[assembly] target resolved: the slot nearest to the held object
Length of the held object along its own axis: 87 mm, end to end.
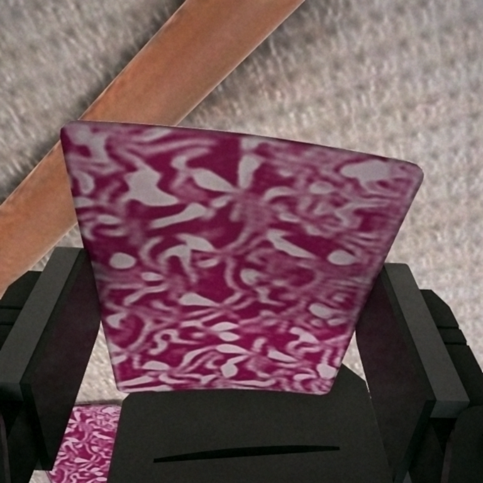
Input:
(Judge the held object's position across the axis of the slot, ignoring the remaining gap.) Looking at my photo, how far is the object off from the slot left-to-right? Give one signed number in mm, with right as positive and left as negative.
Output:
-3.6 mm

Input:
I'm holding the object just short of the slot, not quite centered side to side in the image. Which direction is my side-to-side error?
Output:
Leftward.

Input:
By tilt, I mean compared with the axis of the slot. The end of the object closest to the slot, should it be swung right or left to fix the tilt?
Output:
It should be swung right.

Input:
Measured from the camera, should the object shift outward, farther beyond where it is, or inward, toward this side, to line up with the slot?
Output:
Outward

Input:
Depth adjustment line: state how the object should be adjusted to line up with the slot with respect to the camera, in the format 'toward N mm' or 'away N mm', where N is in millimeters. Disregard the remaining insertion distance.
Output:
away 2.6 mm

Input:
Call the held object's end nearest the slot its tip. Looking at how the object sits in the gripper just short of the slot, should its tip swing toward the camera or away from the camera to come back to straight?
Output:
Its tip should swing 15° toward the camera.

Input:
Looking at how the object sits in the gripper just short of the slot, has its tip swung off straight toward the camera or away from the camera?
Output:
Its tip has swung 15° away from the camera.
